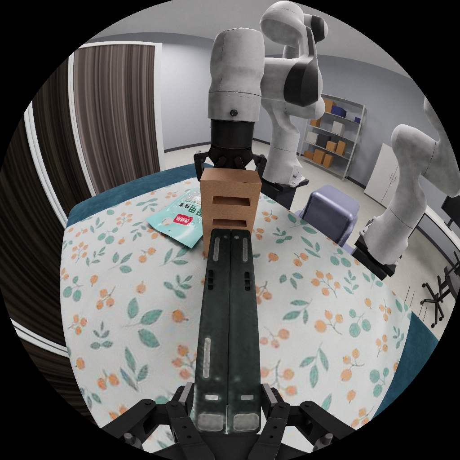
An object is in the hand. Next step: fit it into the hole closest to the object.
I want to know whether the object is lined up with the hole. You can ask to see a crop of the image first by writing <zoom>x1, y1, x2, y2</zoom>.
<zoom>130, 180, 350, 400</zoom>
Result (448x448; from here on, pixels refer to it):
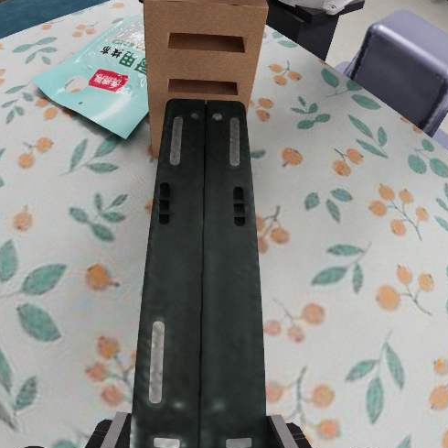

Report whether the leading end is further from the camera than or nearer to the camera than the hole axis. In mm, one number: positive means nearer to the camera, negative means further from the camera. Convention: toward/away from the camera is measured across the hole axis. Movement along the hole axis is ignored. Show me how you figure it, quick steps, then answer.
Leading end at [205, 106], hole at [203, 87]
Gap along the axis ≈ 25.7 mm
Pushed straight in, it lands at [205, 85]
Its miss has a component of 1.8 px nearer to the camera
Scale that way ≈ 0.9 px/mm
Offset = 1.8 / 0.9 = 2.0 mm
Answer: 2.0

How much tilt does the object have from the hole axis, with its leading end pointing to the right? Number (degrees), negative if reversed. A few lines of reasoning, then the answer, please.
Leading end at [205, 106]
50 mm back along its center line: [204, 155]
If it were straight, that would be at [205, 155]
The difference has a component of 0.6 px to the left
At about 1.45 px/mm, that's 0.6 / 1.45 = 0.4 mm
Its back end leans asin(0.4 / 50) = 0° that way
Answer: 0

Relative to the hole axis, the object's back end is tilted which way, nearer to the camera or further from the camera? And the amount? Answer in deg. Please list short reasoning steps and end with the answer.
If it were straight, the object would be seen about 43° from end-on
It's seen about 43° from end-on
Its back end leans 43 - 43 = 0°
Answer: 0°
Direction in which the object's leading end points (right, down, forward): [0.02, -0.67, 0.74]
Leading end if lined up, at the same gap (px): [203, 107]
